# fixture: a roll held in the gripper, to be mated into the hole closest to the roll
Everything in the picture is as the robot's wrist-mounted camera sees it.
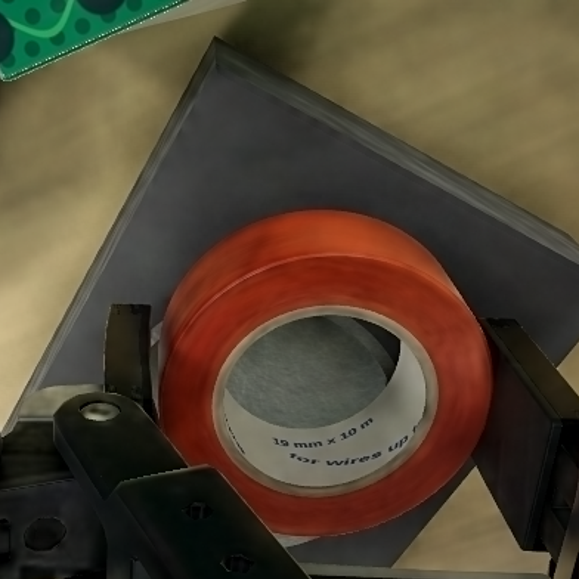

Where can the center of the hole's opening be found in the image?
[255, 429]
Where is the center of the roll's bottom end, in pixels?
[308, 351]
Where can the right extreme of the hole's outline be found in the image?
[395, 411]
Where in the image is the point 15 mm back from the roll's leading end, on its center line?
[320, 394]
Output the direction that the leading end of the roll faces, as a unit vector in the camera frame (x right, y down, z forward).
[0.03, -0.47, 0.88]
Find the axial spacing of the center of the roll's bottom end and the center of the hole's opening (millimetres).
10.2 mm
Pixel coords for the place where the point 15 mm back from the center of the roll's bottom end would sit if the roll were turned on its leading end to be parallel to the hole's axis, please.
[317, 391]
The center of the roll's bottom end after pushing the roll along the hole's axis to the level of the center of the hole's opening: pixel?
[303, 327]
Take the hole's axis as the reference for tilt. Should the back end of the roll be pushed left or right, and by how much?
Left, 2°
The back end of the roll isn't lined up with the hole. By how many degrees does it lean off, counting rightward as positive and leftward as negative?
+2°
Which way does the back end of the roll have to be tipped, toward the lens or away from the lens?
Toward the lens
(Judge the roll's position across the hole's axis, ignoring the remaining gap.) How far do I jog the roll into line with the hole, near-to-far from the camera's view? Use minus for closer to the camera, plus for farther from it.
+20.7 mm
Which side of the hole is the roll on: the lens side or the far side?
the lens side
